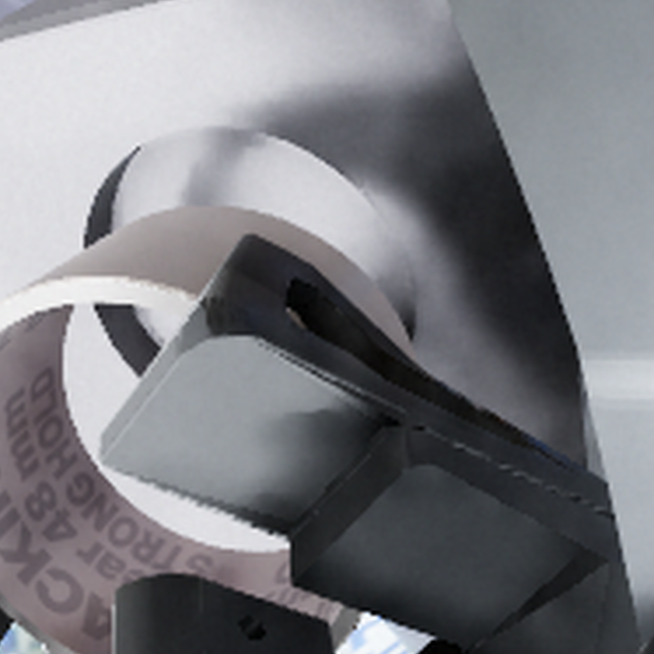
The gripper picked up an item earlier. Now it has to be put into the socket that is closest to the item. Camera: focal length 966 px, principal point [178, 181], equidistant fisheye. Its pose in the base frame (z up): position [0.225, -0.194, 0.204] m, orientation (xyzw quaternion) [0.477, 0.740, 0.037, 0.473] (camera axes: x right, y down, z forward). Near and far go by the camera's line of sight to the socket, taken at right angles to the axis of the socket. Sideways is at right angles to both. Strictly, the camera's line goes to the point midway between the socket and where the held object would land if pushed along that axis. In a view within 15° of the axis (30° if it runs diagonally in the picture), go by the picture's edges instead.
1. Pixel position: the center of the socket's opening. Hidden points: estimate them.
[238, 297]
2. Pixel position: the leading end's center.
[225, 398]
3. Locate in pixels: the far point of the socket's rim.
[162, 399]
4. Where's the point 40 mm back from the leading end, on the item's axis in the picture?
[151, 491]
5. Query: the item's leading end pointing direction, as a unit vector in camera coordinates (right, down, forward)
[0.36, -0.21, 0.91]
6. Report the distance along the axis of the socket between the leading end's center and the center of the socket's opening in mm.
31 mm
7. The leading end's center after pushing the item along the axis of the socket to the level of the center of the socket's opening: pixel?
[277, 325]
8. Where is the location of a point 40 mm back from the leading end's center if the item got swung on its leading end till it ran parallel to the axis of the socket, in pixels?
[135, 519]
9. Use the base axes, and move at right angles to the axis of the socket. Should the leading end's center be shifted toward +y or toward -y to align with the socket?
-y
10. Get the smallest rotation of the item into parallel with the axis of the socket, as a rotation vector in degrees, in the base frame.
[1, 11, -2]
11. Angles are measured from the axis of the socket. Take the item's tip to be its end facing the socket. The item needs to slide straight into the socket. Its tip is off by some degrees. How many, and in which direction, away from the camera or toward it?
11 degrees, away from the camera.
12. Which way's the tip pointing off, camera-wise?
Away from the camera.
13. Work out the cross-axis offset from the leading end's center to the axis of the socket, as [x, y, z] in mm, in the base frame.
[-2.2, -11.0, 1.7]
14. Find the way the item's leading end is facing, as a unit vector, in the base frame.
[0.49, -0.21, -0.85]
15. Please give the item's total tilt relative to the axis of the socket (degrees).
12°
